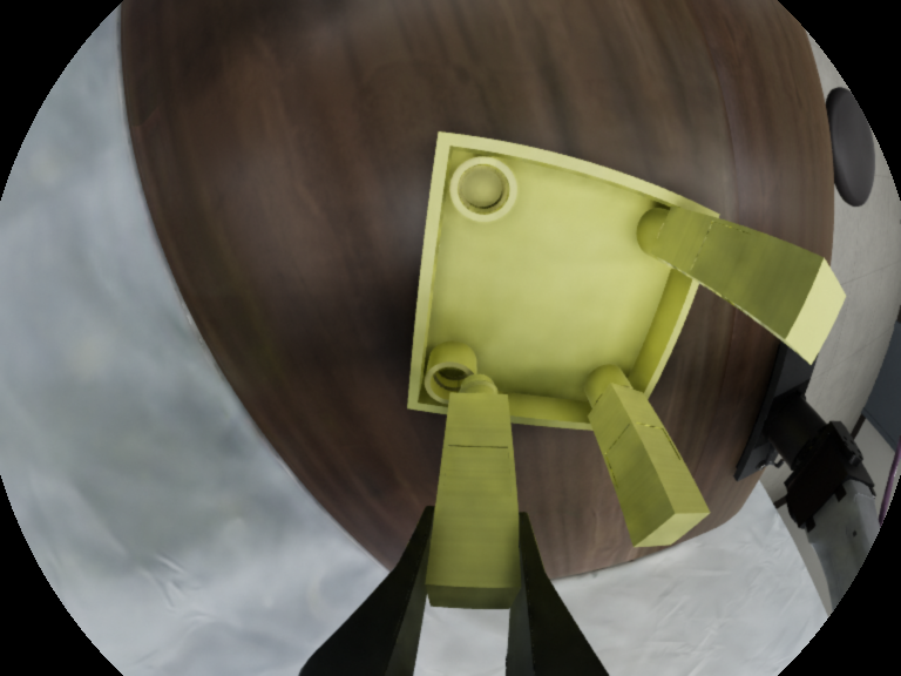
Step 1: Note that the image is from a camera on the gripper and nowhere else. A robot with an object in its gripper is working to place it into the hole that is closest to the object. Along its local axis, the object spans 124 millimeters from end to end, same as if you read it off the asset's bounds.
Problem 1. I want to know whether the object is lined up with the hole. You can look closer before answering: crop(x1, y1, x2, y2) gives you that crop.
crop(390, 320, 570, 500)
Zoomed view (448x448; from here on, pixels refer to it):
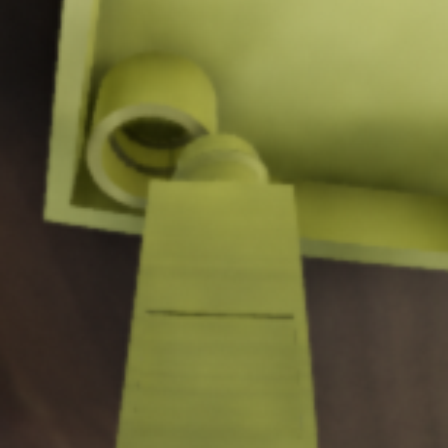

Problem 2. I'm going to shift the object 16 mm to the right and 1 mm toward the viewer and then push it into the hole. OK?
Not yet. That move goes the wrong way. Move the object 16 mm to the left and 1 mm toward the viewer. Then slide it straight in.

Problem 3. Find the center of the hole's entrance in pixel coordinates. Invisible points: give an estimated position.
[151, 159]

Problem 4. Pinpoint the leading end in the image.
[218, 166]

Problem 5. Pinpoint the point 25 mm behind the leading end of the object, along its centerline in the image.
[217, 235]

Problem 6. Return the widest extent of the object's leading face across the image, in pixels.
84

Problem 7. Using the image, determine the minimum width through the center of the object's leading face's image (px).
67

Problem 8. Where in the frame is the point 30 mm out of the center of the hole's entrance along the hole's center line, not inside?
[143, 241]

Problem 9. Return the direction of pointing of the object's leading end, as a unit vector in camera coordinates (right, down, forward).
[0.08, -0.47, 0.88]

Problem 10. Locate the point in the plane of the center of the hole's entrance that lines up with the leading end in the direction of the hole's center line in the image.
[218, 165]
